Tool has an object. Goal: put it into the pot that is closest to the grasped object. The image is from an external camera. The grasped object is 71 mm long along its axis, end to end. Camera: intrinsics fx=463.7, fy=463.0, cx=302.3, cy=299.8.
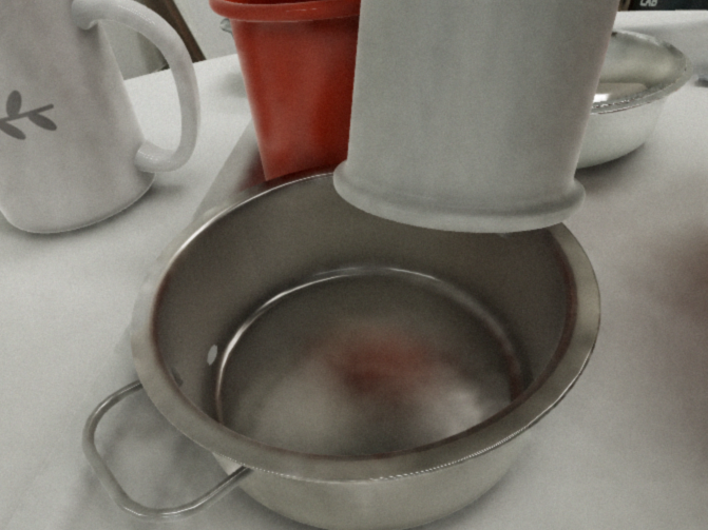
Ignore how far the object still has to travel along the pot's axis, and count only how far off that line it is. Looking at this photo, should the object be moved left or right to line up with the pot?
It should be moved left.
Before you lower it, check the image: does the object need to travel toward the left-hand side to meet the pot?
Yes
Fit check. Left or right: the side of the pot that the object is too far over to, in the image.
Right
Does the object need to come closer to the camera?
Yes.
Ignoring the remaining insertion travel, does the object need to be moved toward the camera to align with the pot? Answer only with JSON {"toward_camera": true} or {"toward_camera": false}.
{"toward_camera": true}
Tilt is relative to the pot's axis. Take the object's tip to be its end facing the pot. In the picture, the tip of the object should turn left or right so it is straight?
right
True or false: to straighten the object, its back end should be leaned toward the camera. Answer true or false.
true
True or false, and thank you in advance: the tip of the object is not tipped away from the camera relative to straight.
True
